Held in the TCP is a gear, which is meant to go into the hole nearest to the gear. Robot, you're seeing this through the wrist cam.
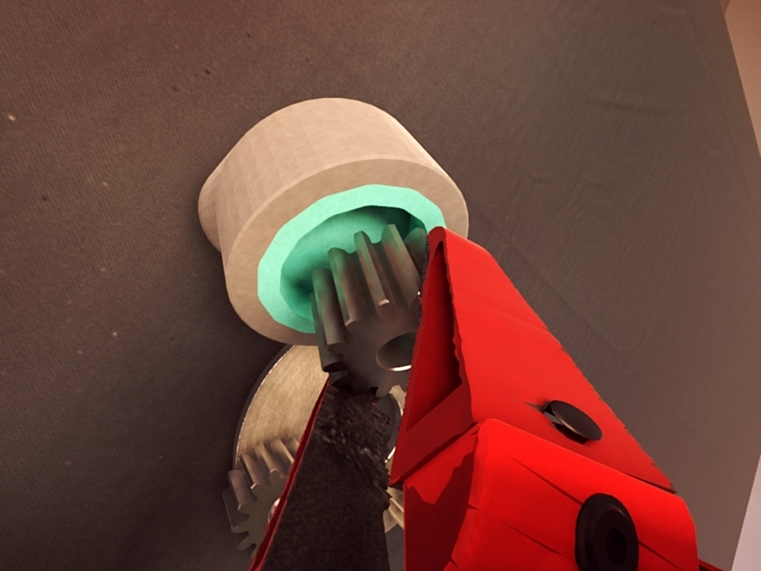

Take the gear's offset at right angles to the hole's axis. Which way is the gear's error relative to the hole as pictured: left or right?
Right
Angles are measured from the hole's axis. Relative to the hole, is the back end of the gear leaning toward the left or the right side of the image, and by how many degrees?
Toward the left side, 5.3 degrees
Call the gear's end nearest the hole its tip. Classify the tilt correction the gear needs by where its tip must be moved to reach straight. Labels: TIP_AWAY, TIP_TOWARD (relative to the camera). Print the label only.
TIP_TOWARD
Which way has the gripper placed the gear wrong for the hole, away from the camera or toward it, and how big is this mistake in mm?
Away from the camera, 1 mm.
